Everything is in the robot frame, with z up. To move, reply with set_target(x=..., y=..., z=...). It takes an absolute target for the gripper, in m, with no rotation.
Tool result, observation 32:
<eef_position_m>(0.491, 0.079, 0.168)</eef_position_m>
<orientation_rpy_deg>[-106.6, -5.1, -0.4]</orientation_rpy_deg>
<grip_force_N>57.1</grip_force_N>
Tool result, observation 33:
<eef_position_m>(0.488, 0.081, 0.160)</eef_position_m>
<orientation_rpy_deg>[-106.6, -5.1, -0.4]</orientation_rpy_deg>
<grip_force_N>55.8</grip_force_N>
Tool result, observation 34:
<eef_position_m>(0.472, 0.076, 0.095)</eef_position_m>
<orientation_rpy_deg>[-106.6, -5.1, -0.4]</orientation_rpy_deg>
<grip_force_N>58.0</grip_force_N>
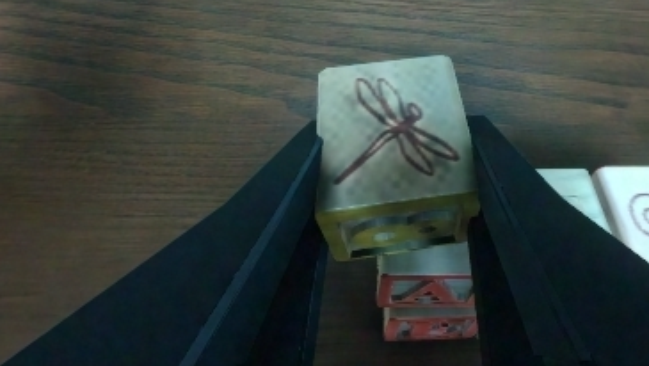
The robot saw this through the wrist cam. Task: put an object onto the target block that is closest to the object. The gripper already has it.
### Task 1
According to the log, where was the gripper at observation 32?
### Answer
(0.491, 0.079, 0.168)
